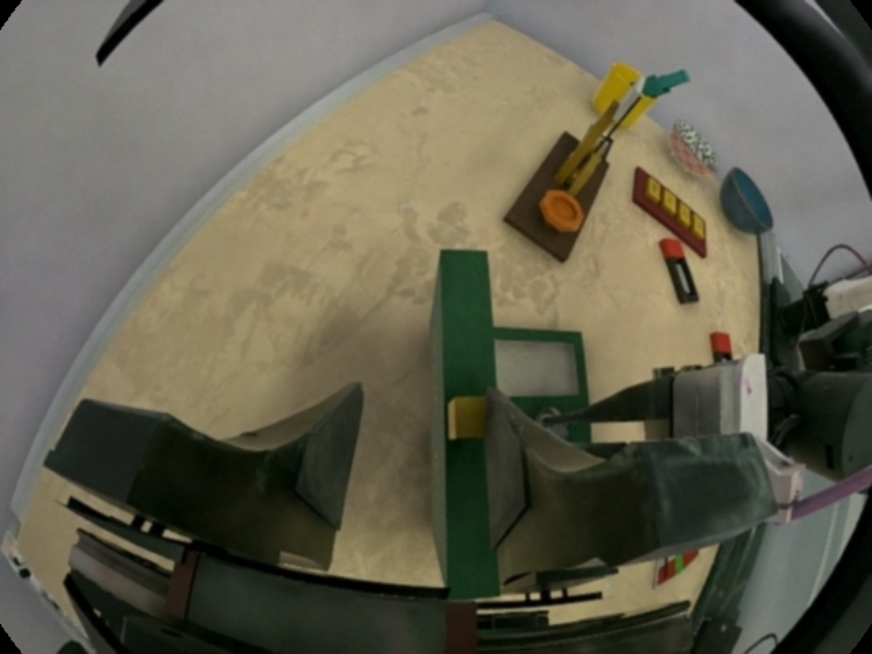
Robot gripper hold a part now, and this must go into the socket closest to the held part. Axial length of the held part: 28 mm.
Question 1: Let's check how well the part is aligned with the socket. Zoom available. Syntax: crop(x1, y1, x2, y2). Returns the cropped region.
crop(480, 350, 620, 490)
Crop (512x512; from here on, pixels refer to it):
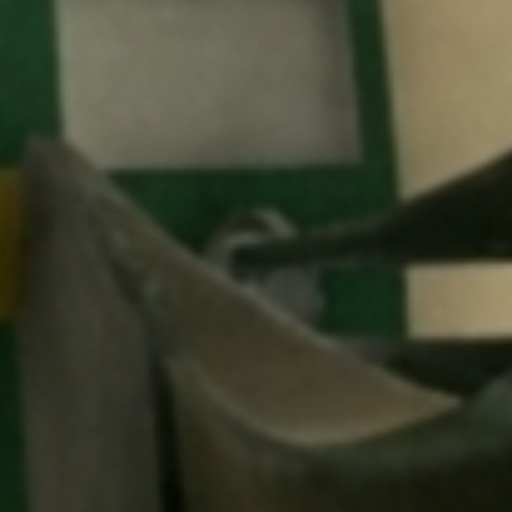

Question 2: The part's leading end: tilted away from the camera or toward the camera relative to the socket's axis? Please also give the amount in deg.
17° away

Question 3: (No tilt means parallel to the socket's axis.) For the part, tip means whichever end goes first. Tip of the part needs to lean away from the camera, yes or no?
No

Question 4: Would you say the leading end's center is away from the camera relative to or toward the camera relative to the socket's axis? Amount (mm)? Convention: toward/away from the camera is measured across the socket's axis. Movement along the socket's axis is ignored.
9 mm toward

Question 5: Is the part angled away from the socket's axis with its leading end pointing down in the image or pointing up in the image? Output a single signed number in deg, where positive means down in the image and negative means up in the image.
-4

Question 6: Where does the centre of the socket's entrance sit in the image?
[259, 272]

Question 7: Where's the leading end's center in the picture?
[255, 289]

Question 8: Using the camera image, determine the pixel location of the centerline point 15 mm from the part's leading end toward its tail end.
[271, 292]

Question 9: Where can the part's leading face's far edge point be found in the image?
[309, 283]

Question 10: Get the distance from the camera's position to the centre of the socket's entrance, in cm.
32.2 cm

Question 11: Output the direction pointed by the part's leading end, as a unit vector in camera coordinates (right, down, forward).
[0.06, 0.22, 0.97]

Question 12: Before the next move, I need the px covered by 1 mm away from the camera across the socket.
3.6

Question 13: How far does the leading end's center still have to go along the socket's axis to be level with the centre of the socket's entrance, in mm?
12 mm

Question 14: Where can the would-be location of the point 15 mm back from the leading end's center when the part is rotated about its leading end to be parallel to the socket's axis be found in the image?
[290, 285]

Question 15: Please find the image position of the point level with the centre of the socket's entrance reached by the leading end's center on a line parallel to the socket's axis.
[230, 291]
